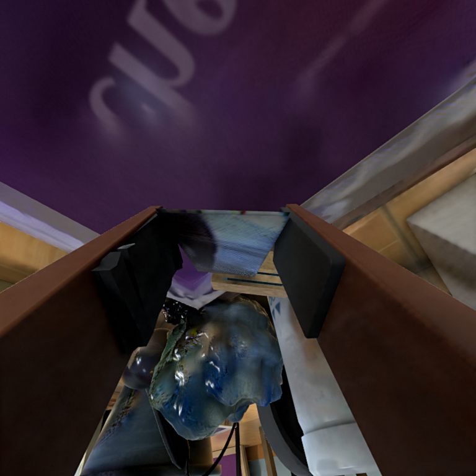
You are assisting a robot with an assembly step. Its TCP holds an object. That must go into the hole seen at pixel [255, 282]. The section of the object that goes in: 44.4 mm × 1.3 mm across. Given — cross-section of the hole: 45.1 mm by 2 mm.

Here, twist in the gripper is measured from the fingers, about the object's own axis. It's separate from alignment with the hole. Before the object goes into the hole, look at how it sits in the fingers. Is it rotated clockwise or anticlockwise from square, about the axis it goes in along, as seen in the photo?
It's rotated clockwise from square.
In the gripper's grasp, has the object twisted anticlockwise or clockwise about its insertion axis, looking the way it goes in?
Clockwise
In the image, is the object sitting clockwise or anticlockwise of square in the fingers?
clockwise
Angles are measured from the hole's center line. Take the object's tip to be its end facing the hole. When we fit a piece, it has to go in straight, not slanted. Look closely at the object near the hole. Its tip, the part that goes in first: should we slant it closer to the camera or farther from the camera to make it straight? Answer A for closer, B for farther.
A
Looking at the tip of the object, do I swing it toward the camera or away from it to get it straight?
Toward
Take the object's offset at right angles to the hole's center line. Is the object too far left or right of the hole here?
left
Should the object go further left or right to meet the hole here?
right
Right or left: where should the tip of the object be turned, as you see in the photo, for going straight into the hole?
right
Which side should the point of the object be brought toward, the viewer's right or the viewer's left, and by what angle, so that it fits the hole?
The viewer's right, 2°
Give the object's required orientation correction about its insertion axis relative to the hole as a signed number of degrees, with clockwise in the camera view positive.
2°
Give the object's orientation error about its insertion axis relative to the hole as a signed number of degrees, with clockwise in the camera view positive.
-2°
